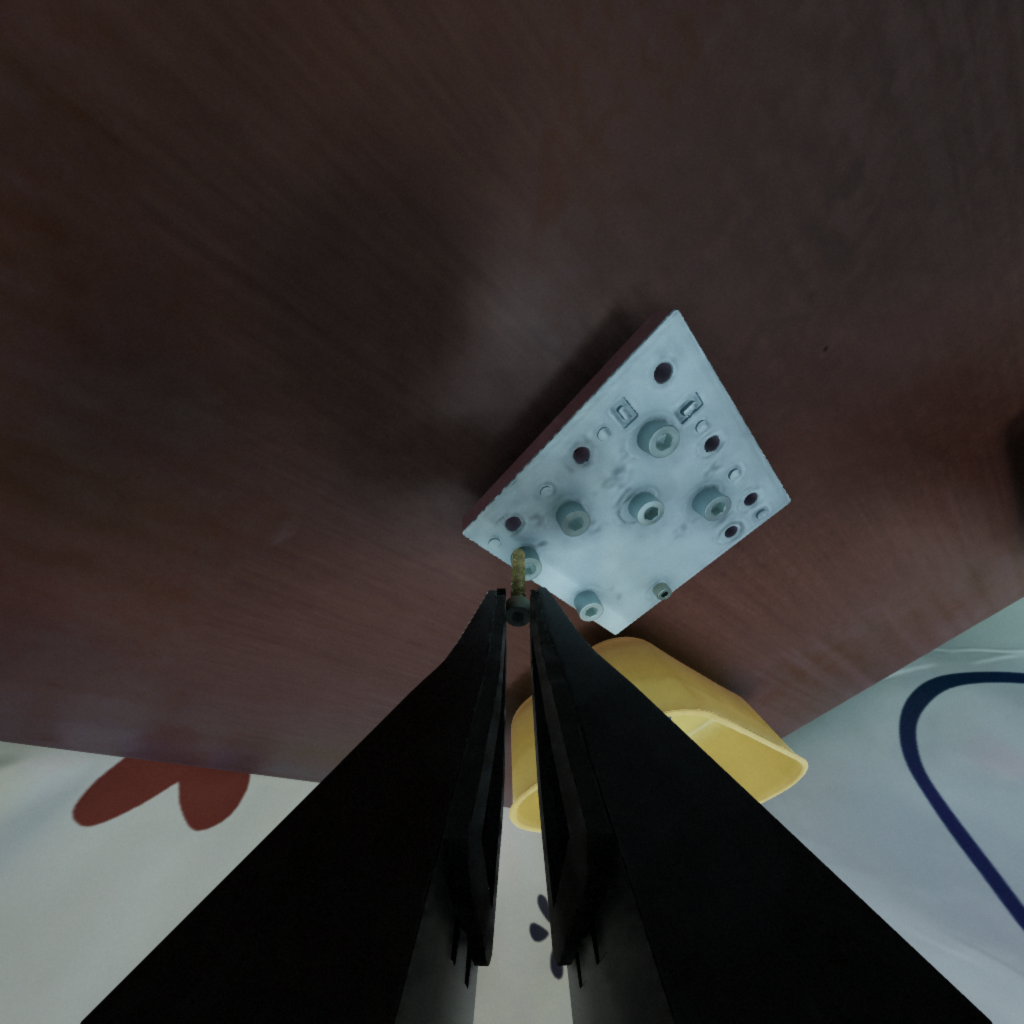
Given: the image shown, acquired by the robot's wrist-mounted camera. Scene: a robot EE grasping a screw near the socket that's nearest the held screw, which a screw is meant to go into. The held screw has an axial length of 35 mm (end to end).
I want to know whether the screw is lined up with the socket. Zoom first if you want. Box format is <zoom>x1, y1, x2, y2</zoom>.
<zoom>480, 490, 610, 620</zoom>
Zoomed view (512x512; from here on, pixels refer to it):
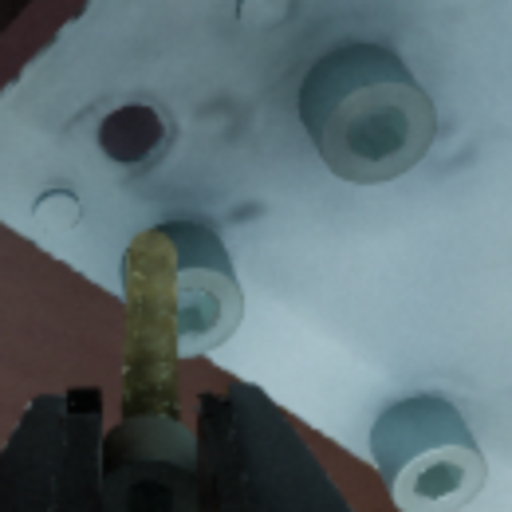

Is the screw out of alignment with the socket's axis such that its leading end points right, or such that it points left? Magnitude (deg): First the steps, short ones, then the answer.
Leading end at (152, 244)
30 mm back along its center line: (150, 453)
If it were straight, that would be at (215, 464)
The difference has a component of 58.9 px left
At about 12.45 px/mm, that's 58.9 / 12.45 = 4.7 mm
Its back end leans asin(4.7 / 30) = 9° that way, so its leading end points right
Final answer: 9° right

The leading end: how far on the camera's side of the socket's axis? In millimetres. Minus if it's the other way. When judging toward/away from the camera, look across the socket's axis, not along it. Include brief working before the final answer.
Leading end at (152, 244), socket at (131, 133)
Gap along the axis ≈ 10.4 mm
Pushed straight in, it lands at (135, 187)
Its miss has a component of 53.6 px away from the camera
Scale that way ≈ 7.74 px/mm
Offset = 53.6 / 7.74 = 6.9 mm
Final answer: -6.9

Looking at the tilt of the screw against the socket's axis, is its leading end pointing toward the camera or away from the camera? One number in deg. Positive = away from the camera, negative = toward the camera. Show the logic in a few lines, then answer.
If it were straight, the screw would be seen about 38° from end-on
It's seen about 33° from end-on
Its back end leans 38 - 33 = 5° toward the camera, so its leading end points away from the camera
Final answer: 5

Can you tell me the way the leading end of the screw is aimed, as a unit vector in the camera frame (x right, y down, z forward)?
[0.02, -0.44, 0.90]

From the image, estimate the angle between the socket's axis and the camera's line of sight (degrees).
33

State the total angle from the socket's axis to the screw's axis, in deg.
11
